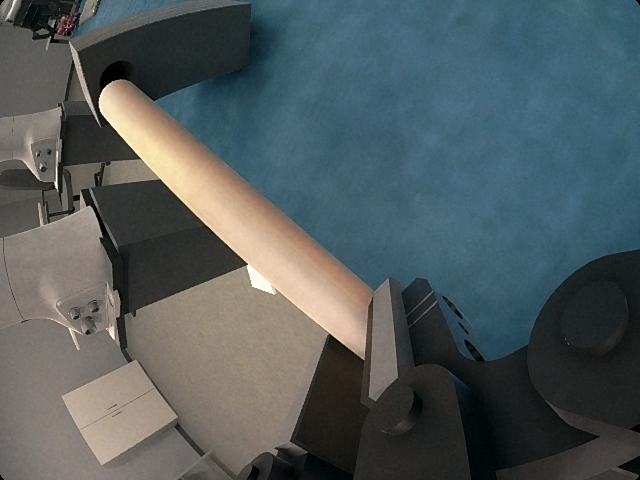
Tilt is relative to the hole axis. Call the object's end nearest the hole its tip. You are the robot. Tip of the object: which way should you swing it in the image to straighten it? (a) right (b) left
a

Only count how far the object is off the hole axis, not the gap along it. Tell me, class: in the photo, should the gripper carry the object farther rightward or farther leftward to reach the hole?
It should carry it farther rightward.

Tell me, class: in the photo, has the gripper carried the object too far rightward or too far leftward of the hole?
It has carried it too far leftward.

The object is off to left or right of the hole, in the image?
Left

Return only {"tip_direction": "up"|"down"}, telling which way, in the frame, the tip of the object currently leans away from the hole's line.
{"tip_direction": "up"}

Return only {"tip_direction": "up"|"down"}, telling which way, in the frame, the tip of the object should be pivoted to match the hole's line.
{"tip_direction": "down"}

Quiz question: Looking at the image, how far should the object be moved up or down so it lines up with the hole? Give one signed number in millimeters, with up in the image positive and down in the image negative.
+1 mm

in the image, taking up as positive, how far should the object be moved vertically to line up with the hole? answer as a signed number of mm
+1 mm

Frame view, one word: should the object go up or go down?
up
